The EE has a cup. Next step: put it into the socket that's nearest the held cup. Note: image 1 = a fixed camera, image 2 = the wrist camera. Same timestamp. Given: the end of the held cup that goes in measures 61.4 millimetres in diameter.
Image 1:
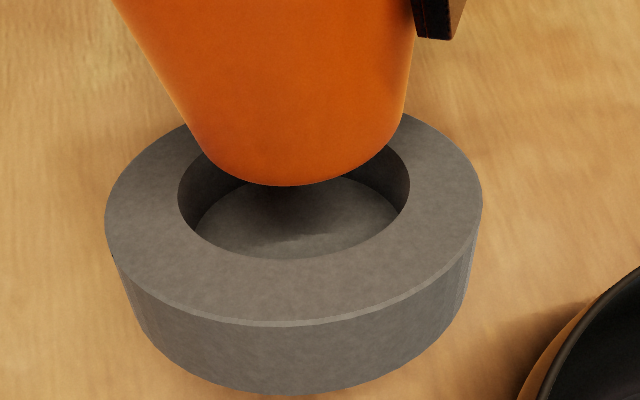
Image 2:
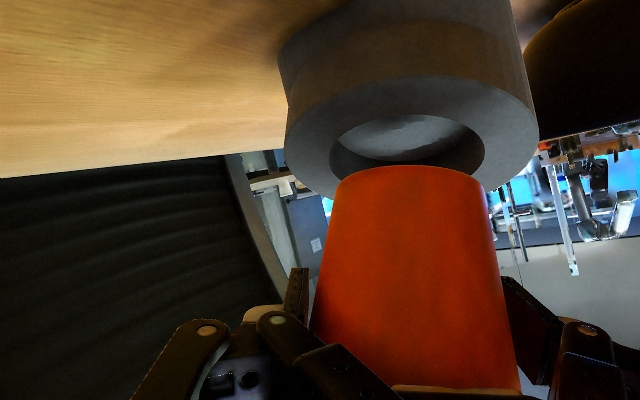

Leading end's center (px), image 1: (300, 118)
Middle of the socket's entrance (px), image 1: (293, 179)
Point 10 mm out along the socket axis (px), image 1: (291, 149)
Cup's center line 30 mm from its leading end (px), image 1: (281, 20)
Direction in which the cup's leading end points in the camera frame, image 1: [0.12, 0.66, 0.74]
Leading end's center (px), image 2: (407, 185)
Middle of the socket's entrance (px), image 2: (403, 162)
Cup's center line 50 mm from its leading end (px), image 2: (405, 315)
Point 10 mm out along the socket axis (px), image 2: (404, 182)
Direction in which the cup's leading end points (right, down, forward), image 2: [0.07, -0.97, 0.24]
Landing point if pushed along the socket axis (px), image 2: (405, 152)
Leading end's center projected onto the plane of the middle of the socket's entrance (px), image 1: (303, 164)
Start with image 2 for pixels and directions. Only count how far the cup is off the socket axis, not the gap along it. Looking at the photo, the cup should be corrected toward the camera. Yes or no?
No
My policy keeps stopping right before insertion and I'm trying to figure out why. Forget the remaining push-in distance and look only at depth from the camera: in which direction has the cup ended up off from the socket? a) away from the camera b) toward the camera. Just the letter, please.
b
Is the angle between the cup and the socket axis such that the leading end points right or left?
Right
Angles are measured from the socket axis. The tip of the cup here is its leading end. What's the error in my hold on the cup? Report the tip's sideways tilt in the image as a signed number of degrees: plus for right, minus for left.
3°
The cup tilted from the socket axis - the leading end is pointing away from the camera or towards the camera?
Towards
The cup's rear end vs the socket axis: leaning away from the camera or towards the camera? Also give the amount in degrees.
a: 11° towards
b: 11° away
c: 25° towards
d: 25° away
b
